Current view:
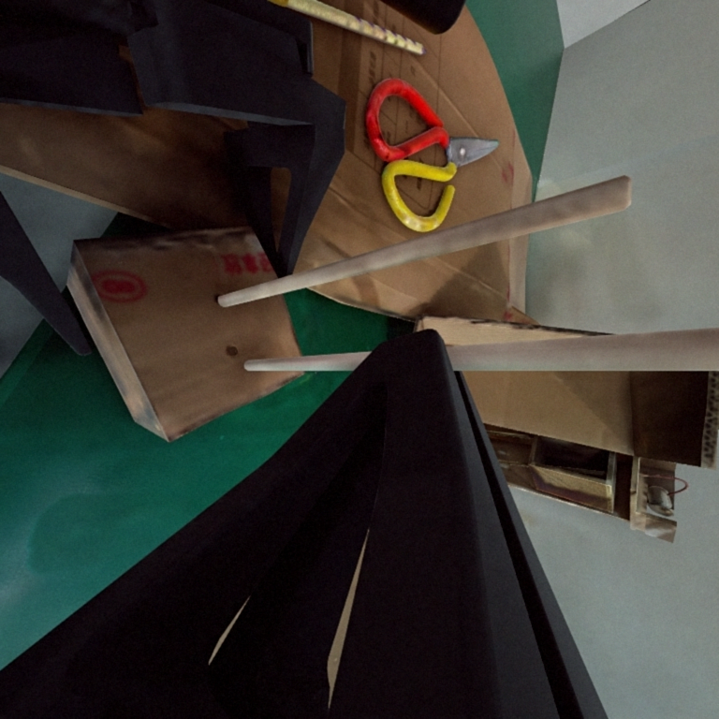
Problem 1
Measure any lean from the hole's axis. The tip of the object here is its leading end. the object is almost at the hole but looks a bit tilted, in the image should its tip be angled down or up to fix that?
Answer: its tip should be angled up.
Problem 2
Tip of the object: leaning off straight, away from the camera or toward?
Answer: Away
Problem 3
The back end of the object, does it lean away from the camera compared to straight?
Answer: No
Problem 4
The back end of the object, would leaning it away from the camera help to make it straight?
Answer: Yes
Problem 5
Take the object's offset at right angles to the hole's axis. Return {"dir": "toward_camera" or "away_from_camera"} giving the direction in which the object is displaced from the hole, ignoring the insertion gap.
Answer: {"dir": "away_from_camera"}
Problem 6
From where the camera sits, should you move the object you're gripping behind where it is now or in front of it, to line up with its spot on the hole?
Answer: In front
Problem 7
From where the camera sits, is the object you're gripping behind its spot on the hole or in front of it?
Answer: Behind
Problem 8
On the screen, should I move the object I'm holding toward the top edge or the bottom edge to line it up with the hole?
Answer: top
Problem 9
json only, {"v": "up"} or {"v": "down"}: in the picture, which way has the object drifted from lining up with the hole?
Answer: {"v": "down"}
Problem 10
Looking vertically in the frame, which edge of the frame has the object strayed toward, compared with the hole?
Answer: The bottom edge
